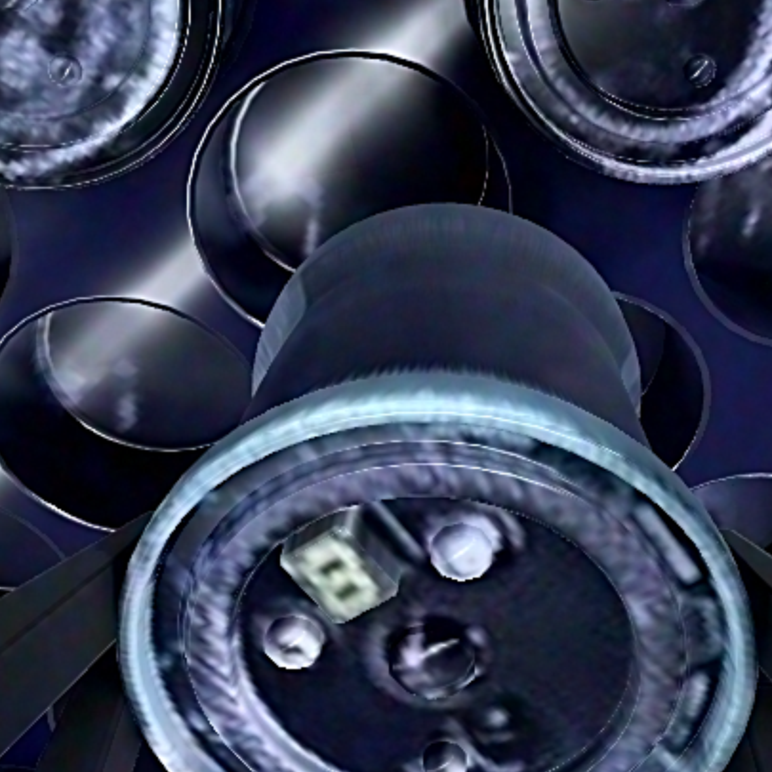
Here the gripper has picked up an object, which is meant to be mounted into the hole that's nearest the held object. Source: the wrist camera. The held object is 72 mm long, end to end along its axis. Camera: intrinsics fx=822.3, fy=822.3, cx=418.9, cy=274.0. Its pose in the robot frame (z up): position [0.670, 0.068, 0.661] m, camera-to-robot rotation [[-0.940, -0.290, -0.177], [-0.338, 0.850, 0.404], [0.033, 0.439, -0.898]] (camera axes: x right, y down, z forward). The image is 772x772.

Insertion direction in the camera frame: [-0.03, -0.44, 0.90]
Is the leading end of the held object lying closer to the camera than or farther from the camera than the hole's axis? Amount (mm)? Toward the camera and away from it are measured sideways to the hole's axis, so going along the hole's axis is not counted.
16 mm farther
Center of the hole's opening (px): (352, 216)
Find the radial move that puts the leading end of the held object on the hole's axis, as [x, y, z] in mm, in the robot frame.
[23.3, -8.4, 0.0]
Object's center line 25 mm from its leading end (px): (442, 448)
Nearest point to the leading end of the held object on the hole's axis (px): (343, 305)
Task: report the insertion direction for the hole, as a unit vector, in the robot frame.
[0.00, 0.00, -1.00]
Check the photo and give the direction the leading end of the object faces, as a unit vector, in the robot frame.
[-0.11, 0.05, -0.99]
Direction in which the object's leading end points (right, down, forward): [0.05, -0.36, 0.93]
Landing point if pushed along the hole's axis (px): (434, 276)
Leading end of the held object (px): (445, 375)
